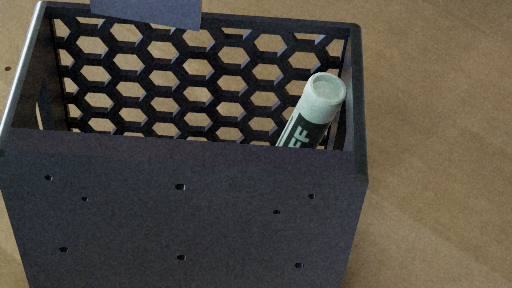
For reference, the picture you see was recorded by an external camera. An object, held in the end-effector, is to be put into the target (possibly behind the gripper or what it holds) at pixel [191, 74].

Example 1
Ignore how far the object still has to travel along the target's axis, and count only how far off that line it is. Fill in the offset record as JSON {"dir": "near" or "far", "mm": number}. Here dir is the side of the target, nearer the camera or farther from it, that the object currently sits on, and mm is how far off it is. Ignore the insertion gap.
{"dir": "far", "mm": 12.6}

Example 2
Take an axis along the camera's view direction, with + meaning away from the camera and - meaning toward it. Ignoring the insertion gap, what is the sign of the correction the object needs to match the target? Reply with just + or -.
-

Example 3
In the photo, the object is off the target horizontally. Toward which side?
The left side

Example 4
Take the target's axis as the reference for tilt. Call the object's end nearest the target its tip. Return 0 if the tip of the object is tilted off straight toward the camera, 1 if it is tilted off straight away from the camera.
1

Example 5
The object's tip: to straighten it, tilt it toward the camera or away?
Toward, by 2°.

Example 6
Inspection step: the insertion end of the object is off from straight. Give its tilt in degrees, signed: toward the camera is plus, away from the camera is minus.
-2°
